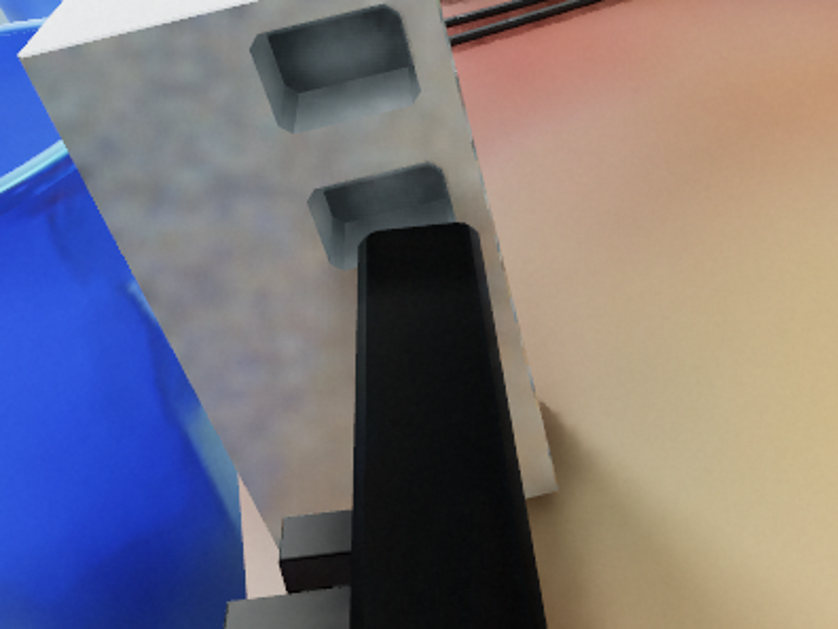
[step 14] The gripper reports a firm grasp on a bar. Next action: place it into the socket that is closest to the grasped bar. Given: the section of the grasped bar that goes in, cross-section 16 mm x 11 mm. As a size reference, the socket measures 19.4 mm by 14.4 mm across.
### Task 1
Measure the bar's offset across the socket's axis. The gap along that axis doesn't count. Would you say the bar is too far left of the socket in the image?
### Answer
No

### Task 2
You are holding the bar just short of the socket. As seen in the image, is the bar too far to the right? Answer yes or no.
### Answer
Yes

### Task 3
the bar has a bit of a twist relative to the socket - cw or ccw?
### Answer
cw

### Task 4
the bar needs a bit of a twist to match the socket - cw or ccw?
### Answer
ccw

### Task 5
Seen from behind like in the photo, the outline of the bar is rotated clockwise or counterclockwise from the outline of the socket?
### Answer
clockwise

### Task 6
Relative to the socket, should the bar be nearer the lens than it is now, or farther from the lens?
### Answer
Nearer

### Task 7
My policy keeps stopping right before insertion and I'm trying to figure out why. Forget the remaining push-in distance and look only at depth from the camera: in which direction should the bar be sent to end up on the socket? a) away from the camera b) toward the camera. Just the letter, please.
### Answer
b

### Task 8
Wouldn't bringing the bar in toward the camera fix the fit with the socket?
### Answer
Yes
